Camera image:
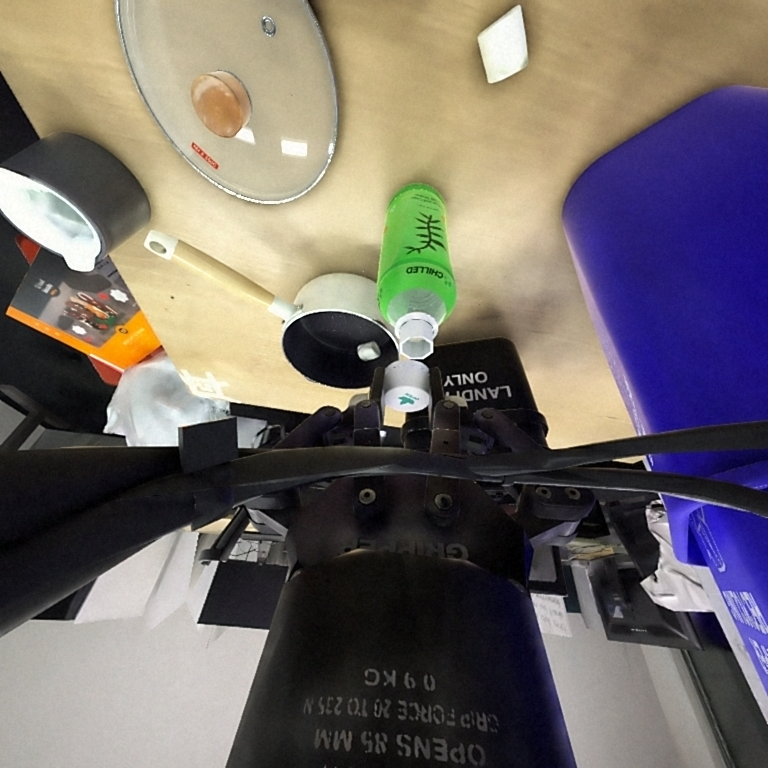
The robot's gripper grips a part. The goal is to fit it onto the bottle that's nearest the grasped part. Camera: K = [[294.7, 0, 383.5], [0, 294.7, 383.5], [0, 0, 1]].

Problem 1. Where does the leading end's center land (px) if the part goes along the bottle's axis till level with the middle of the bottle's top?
(407,346)
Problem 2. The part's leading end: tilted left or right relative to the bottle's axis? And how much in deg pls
0 deg
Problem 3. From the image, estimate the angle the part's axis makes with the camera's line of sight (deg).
52
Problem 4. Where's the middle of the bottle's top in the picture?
(416,348)
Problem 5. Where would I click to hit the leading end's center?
(407,374)
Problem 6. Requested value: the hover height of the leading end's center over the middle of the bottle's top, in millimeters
24.7
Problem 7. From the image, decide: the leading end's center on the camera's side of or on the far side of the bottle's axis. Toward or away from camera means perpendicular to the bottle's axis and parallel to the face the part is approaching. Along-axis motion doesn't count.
Camera's side
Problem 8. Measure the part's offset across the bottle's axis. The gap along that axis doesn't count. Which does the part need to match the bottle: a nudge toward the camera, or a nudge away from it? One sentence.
It needs a nudge away from the camera.
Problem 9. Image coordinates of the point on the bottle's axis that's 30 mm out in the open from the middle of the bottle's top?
(416,382)
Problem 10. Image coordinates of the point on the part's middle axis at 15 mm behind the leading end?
(407,392)
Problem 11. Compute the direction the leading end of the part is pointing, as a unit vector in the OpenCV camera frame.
[0.05, -0.81, 0.58]
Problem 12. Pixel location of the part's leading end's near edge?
(406,359)
